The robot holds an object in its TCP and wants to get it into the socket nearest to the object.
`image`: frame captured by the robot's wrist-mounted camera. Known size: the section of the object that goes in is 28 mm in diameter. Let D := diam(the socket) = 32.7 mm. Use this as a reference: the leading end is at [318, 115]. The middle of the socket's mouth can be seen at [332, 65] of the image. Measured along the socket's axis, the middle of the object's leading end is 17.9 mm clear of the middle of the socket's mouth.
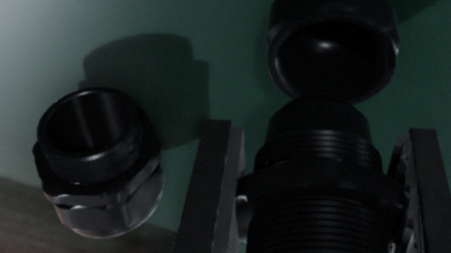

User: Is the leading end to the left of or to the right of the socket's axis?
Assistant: Left
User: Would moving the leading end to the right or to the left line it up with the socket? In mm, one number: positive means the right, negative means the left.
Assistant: 4.1
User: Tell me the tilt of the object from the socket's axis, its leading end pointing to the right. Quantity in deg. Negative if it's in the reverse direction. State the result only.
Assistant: 1
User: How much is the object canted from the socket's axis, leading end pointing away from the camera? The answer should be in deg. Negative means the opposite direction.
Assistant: -7
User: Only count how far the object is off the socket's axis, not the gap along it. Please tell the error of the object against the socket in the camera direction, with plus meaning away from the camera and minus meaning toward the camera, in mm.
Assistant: +1.5 mm
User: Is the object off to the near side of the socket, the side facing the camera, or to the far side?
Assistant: far
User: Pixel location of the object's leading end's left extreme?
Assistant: [277, 115]
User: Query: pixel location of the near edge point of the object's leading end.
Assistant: [317, 90]
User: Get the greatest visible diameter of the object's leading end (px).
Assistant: 83
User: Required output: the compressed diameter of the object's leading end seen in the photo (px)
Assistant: 47
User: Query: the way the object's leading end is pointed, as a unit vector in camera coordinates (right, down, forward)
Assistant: [0.00, -0.75, 0.66]
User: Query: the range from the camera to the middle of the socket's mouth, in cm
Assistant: 17.0 cm
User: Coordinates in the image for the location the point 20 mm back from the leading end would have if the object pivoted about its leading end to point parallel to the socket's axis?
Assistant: [319, 177]
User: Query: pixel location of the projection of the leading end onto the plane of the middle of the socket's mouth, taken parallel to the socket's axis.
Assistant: [318, 69]
